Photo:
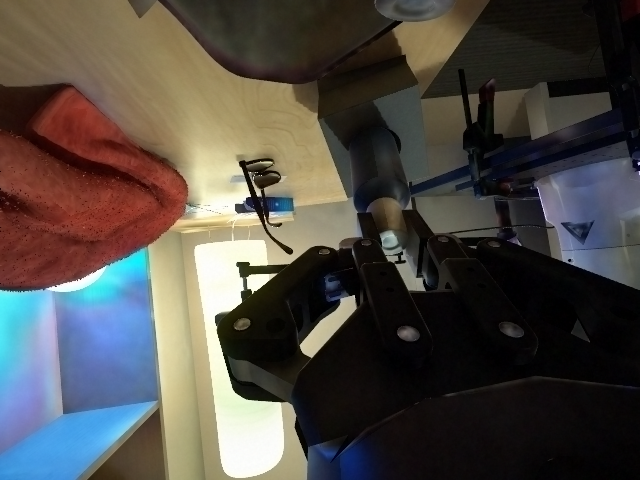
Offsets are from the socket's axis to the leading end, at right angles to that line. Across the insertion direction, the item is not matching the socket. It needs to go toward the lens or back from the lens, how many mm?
Back from the lens, 6 mm.

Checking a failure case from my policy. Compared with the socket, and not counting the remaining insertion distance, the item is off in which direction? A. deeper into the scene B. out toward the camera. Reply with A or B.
B

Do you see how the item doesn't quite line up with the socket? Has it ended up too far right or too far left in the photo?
It's ended up too far left.

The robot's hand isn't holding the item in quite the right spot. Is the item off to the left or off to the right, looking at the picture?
It's off to the left.

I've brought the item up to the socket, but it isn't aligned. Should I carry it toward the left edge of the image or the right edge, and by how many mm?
The right edge, 3 mm
